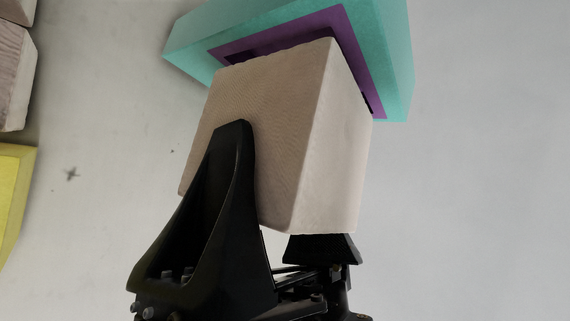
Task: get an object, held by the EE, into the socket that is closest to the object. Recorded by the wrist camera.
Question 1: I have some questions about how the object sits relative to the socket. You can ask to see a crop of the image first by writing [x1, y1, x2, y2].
[190, 21, 490, 321]
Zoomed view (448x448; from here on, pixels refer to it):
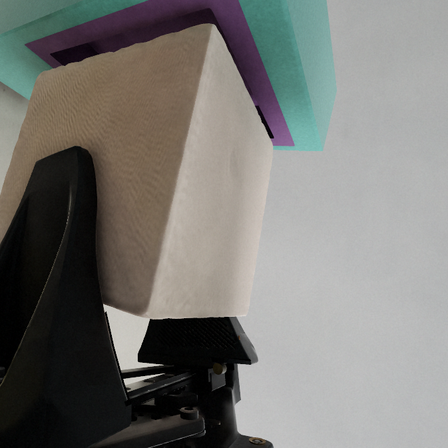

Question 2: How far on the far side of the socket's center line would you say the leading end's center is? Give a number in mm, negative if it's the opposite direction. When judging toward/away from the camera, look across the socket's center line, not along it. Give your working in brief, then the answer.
Leading end at (163, 110), socket at (166, 97)
Gap along the axis ≈ 9.4 mm
Pushed straight in, it lands at (169, 91)
Its miss has a component of 6.6 px to the near side
Scale that way ≈ 1.1 px/mm
Offset = 6.6 / 1.1 = 6.0 mm
=> -6.0

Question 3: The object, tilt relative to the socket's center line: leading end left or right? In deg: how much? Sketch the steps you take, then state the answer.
Leading end at (163, 110)
50 mm back along its center line: (139, 218)
If it were straight, that would be at (130, 216)
The difference has a component of 8.8 px right
At about 2.36 px/mm, that's 8.8 / 2.36 = 3.7 mm
Its rear end leans asin(3.7 / 50) = 4° that way, so its leading end points left
=> 4° left

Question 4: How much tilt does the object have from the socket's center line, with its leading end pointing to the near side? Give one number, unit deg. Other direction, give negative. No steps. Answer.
-3

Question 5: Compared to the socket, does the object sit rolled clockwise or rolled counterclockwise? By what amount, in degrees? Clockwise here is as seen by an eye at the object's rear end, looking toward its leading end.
1° clockwise

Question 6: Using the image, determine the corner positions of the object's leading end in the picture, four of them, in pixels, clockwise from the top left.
(37, 71), (215, 16), (275, 145), (141, 151)

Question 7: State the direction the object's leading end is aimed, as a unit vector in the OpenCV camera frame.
[0.22, -0.96, 0.18]

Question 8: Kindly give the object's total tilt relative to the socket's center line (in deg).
5
